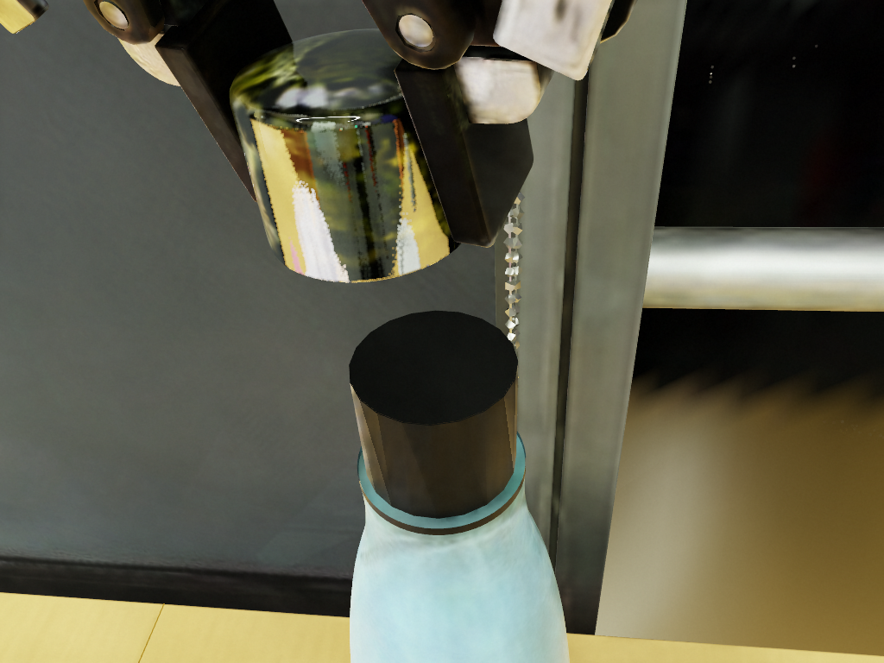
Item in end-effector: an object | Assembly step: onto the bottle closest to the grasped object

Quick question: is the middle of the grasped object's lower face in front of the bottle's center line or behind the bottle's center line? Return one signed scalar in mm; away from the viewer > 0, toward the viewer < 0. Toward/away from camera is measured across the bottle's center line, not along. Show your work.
Lower end at [372, 223], bottle at [432, 362]
Gap along the axis ≈ 25.8 mm
Pushed straight on, it lands at [387, 328]
Its miss has a component of 38.5 px away from the viewer
Scale that way ≈ 3.17 px/mm
Offset = 38.5 / 3.17 = 12.1 mm
Final answer: 12.1
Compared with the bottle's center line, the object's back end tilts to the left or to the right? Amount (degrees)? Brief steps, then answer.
Lower end at [372, 223]
30 mm back along its center line: [347, 64]
If it were straight, that would be at [349, 63]
The difference has a component of 2.4 px to the left
At about 6.19 px/mm, that's 2.4 / 6.19 = 0.4 mm
Its back end leans asin(0.4 / 30) = 1° that way, so its lower end points to the right
Final answer: 1° left
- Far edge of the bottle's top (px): [424, 310]
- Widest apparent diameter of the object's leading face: 208 px
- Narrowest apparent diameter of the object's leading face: 108 px
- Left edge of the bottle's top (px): [347, 372]
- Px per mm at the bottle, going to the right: 5.0
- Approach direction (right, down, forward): [0.06, 0.77, 0.64]
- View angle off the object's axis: 59°
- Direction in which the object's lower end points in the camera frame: [0.07, 0.76, 0.64]
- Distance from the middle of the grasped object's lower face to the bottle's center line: 14.8 mm
